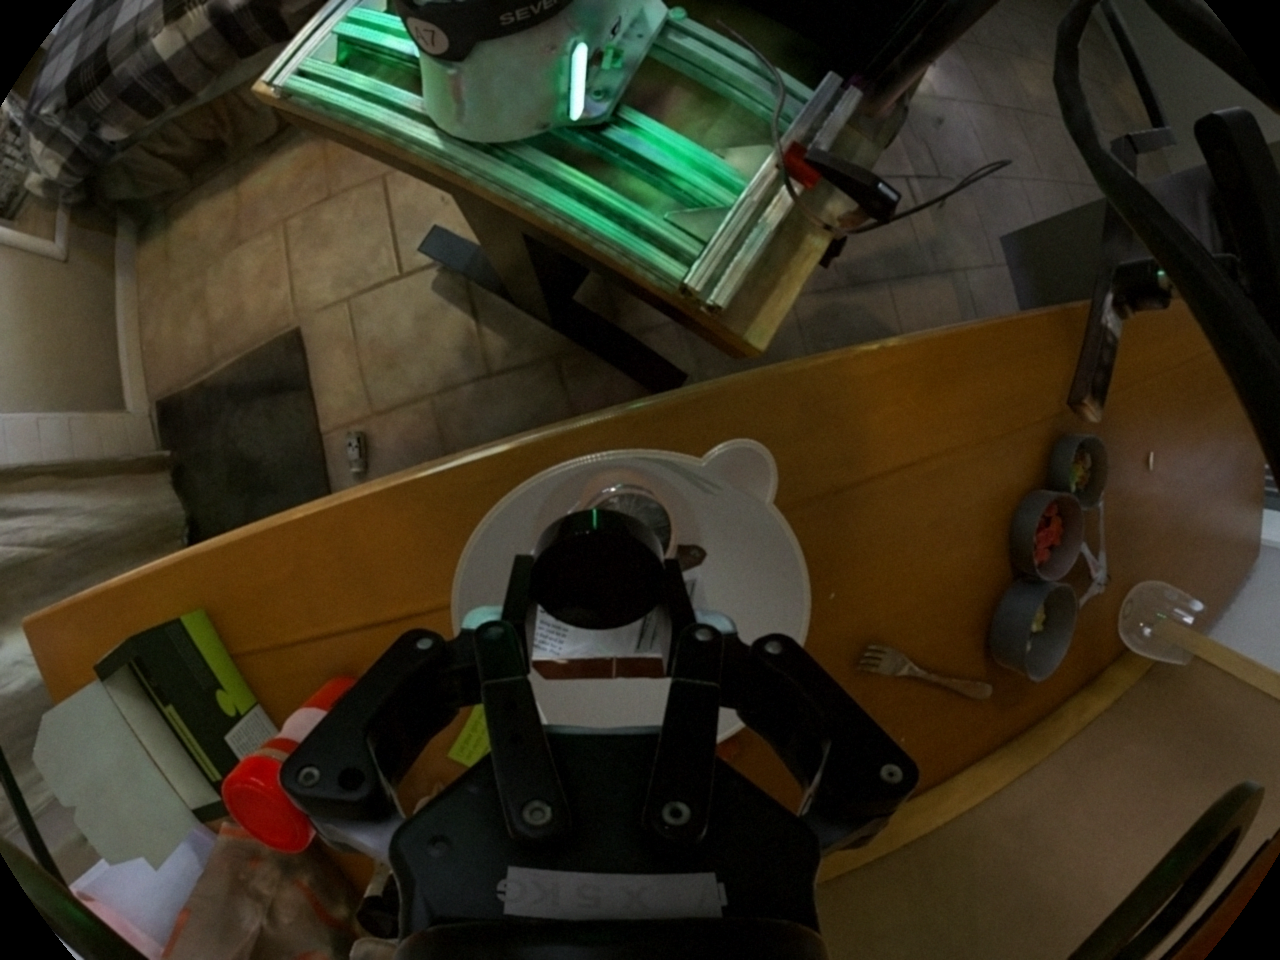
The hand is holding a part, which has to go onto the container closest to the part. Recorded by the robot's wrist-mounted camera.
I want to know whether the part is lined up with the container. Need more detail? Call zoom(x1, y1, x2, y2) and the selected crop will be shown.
zoom(450, 460, 710, 720)
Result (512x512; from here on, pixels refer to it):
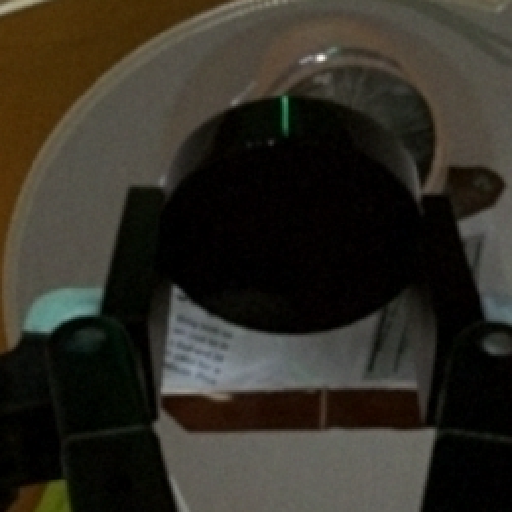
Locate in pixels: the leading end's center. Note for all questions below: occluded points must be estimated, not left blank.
(291, 200)
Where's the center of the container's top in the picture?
(347, 146)
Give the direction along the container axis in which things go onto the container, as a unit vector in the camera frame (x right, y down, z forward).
[-0.10, -0.11, 0.99]
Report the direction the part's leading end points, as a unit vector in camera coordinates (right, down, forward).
[-0.07, -0.53, 0.85]
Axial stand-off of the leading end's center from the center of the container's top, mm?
Hard to tell when looking along the axis: about 30 to 53 mm. A look from the side would help.
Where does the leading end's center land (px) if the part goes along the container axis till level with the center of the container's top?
(288, 144)
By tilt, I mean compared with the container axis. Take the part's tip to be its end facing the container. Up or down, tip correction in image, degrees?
Down 25°
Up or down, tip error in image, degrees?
Up 25°
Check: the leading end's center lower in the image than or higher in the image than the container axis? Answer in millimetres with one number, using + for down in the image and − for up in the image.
-0.5
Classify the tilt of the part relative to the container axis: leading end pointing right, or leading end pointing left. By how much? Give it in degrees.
right, 1°
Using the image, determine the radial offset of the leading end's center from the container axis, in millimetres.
12.9 mm
